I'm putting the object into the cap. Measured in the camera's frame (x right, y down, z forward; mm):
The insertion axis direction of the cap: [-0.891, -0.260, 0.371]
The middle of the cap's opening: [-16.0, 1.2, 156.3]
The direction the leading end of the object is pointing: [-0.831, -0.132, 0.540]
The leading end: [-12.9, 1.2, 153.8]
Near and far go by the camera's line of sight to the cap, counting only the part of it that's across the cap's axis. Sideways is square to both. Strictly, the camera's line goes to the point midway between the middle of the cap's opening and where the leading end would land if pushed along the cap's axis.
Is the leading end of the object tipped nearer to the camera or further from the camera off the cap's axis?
further

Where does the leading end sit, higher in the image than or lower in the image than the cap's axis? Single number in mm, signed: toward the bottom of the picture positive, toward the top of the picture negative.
-0.9

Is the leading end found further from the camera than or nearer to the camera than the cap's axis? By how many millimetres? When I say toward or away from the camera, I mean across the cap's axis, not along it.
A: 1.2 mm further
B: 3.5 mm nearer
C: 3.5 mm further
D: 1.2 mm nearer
D

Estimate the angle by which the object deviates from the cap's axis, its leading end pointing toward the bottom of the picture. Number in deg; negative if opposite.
+6
